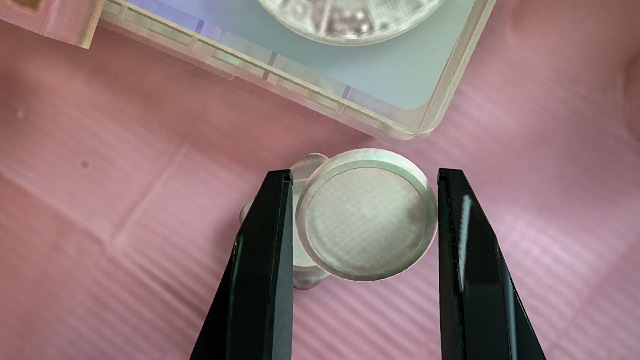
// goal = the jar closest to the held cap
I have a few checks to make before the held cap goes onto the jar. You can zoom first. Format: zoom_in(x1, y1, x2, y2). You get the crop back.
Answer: zoom_in(180, 0, 540, 360)
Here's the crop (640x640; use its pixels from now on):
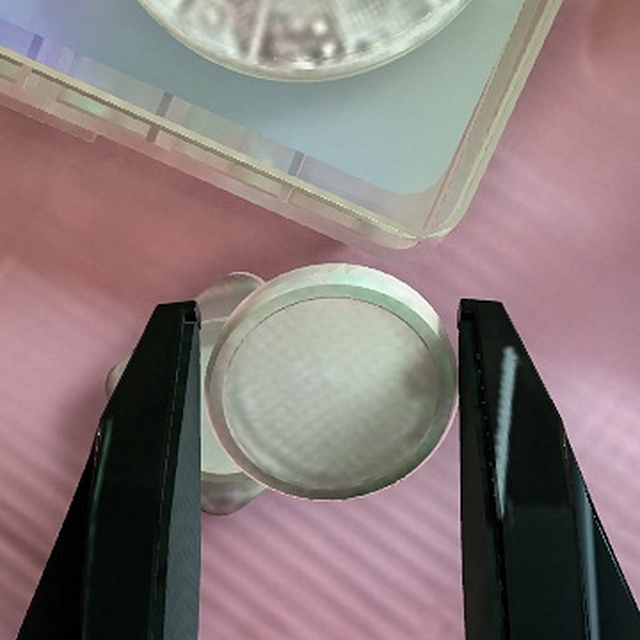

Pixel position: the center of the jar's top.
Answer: (224, 401)

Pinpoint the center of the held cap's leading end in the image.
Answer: (331, 376)

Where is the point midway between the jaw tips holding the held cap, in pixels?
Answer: (332, 307)

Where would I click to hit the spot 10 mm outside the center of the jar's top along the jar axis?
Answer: (217, 412)

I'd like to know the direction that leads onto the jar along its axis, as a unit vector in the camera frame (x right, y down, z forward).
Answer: [0.08, -0.08, 0.99]

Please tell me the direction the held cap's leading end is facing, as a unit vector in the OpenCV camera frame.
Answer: [0.07, -0.32, 0.94]

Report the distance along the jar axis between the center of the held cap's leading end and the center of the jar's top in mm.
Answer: Unclear when looking along the axis: roughly 8 to 25 mm. A side view would settle it.

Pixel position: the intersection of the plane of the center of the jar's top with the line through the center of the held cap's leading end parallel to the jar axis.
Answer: (331, 356)

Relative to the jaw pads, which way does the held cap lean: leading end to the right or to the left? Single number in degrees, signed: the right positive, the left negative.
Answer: 0

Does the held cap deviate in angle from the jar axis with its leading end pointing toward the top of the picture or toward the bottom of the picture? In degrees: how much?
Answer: Up, 14°

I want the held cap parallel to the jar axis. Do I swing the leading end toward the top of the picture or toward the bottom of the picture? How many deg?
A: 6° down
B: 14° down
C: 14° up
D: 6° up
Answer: B

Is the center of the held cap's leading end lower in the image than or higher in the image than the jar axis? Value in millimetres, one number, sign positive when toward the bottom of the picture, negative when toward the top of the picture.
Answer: -7.0

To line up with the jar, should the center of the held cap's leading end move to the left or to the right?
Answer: Left

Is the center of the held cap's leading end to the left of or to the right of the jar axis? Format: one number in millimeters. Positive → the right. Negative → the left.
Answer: 16.0
